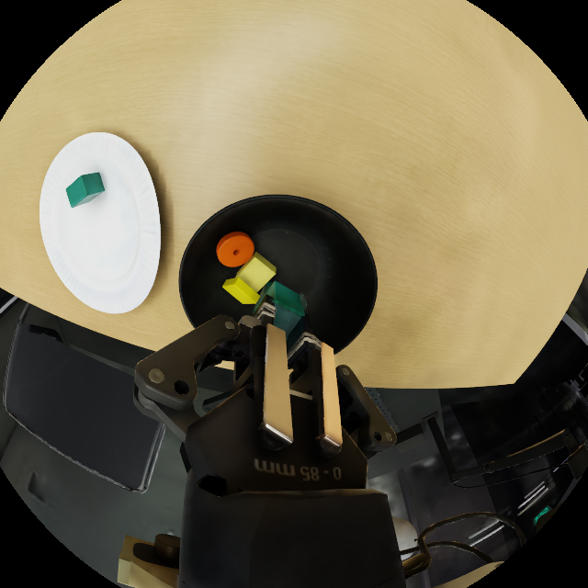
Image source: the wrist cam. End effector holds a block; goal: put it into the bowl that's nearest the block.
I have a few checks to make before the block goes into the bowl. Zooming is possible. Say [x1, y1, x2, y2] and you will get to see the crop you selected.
[120, 100, 460, 440]
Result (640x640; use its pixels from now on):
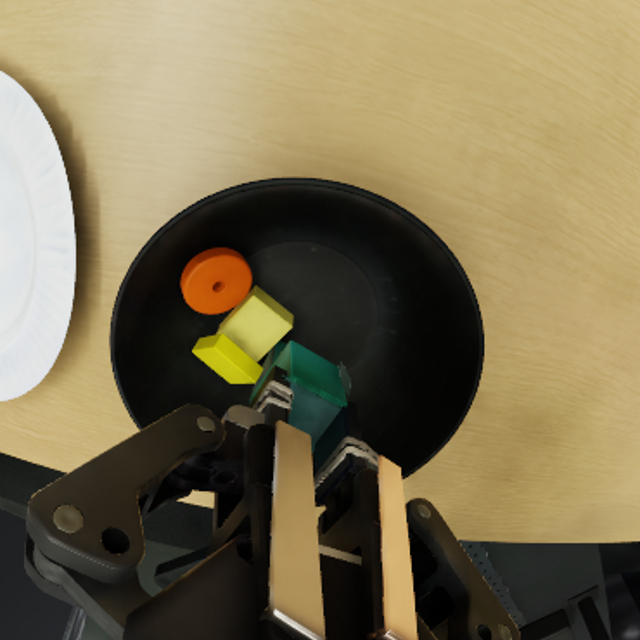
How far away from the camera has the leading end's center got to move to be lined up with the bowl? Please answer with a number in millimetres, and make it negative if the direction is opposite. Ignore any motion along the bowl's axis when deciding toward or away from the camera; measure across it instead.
0.5
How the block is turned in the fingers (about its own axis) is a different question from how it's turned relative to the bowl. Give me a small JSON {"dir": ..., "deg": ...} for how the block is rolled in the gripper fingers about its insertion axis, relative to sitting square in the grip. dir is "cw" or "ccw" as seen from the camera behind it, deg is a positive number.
{"dir": "cw", "deg": 3.4}
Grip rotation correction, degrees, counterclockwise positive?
+3.4°
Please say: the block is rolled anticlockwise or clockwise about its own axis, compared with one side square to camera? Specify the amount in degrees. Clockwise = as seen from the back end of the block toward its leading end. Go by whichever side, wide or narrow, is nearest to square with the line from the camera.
Clockwise, 34.9°
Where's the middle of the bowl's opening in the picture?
x=296, y=378
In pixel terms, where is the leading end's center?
x=295, y=381
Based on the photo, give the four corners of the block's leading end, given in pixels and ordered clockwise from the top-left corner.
x=292, y=337, x=343, y=366, x=299, y=421, x=249, y=396
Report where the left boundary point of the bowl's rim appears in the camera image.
x=117, y=371
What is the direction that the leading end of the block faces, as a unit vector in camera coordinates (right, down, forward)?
[-0.08, -0.50, 0.86]
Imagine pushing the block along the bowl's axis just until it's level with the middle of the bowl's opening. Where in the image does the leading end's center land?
x=295, y=377
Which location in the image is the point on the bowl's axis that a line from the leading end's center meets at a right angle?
x=296, y=382
